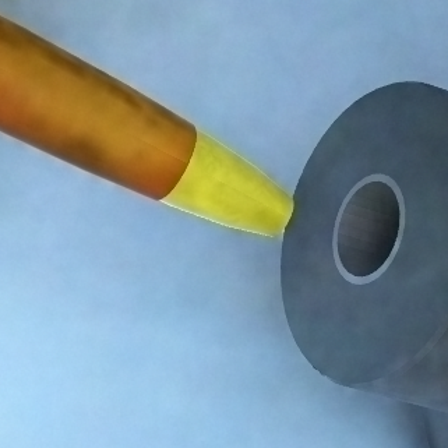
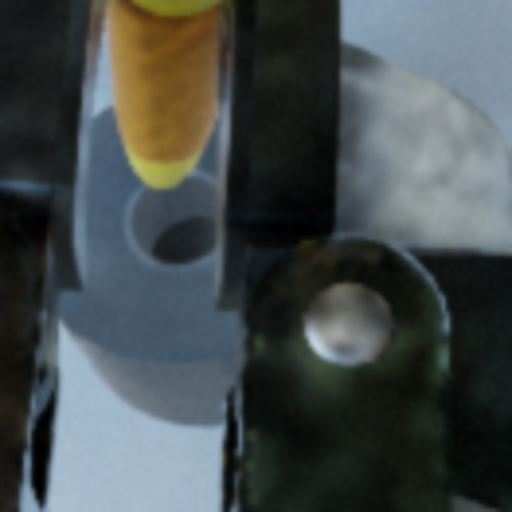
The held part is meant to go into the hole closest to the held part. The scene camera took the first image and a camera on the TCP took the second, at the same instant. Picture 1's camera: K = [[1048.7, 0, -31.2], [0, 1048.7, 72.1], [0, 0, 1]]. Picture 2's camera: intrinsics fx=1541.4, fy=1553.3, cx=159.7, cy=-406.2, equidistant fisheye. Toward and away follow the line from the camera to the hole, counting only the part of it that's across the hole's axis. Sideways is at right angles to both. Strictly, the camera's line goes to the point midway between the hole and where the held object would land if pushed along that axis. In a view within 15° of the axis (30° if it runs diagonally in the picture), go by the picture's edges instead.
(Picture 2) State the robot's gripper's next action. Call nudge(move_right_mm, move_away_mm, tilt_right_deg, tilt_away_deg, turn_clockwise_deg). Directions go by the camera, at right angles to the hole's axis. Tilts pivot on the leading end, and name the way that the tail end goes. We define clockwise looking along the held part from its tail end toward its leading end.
nudge(-0.3, -1.7, -9, 8, 0)
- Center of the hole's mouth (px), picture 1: (367, 228)
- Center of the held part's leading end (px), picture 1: (284, 218)
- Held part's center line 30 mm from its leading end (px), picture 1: (58, 105)
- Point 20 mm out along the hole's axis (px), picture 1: (218, 184)
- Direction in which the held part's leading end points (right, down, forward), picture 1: [0.89, 0.45, 0.08]
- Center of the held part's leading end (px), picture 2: (162, 169)
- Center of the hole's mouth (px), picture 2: (179, 219)
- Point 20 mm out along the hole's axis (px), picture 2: (149, 146)
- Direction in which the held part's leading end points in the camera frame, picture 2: [-0.02, 0.67, 0.74]
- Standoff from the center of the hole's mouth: 10 mm
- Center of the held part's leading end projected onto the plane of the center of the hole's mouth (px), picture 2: (177, 206)
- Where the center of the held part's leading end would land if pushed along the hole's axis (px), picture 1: (360, 240)
